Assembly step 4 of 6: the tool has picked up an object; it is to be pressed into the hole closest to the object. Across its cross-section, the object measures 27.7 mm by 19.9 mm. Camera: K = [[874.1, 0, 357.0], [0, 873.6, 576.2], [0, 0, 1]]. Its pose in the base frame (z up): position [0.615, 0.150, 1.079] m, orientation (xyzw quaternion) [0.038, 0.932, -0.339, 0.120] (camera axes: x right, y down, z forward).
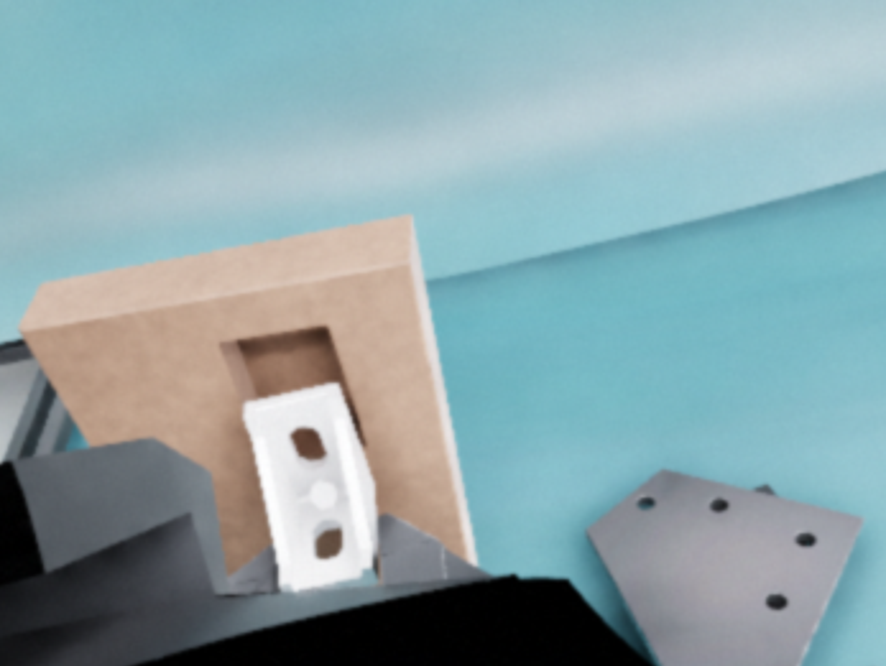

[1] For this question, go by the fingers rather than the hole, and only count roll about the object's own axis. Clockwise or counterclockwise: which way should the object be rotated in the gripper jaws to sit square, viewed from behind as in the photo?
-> Counterclockwise
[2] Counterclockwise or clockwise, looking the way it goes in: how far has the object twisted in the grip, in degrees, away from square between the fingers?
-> clockwise, 2 degrees
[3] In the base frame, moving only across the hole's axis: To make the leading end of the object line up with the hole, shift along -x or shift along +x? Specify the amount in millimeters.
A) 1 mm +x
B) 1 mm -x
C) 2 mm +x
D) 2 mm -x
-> C
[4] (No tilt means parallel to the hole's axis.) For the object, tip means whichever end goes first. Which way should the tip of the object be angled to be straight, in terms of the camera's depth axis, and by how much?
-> Toward the camera, 4°
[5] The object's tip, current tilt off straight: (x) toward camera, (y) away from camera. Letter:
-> y
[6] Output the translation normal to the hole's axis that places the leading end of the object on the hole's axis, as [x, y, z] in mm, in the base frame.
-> [1.8, -0.1, 7.6]
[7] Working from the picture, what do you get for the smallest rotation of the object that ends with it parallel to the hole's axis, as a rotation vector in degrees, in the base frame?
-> [-2, 0, -6]
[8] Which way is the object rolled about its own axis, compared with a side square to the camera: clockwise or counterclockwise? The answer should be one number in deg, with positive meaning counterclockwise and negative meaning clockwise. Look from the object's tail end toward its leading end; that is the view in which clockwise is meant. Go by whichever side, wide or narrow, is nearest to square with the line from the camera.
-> +17
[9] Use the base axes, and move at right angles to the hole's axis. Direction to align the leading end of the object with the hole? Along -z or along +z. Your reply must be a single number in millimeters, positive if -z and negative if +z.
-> -8
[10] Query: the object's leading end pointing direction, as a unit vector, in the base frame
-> [0.05, -1.00, -0.03]
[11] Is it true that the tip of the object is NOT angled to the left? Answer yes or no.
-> no
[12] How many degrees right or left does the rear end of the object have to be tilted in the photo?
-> 5° left.
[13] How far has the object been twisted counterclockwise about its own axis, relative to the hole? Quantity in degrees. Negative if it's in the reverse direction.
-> +2
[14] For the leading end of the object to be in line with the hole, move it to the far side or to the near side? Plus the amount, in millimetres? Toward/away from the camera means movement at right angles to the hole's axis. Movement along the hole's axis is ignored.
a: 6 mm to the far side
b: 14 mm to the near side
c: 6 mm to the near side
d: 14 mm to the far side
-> c
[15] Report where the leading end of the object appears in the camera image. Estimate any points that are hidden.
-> (311, 446)
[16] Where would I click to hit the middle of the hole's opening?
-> (294, 397)
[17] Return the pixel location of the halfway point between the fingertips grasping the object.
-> (341, 542)
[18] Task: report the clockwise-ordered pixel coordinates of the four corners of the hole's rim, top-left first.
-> (215, 343), (331, 324), (367, 447), (264, 460)
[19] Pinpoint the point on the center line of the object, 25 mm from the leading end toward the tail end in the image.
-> (311, 534)
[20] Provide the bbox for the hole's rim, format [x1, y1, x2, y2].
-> [215, 324, 367, 460]
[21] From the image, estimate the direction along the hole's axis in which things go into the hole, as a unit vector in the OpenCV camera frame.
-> [0.06, -0.77, 0.63]
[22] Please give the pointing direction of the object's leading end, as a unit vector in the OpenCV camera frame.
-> [-0.04, -0.74, 0.67]
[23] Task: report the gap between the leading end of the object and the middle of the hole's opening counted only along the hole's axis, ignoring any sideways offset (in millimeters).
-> 7 mm
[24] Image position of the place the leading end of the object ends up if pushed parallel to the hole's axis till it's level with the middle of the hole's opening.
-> (314, 425)
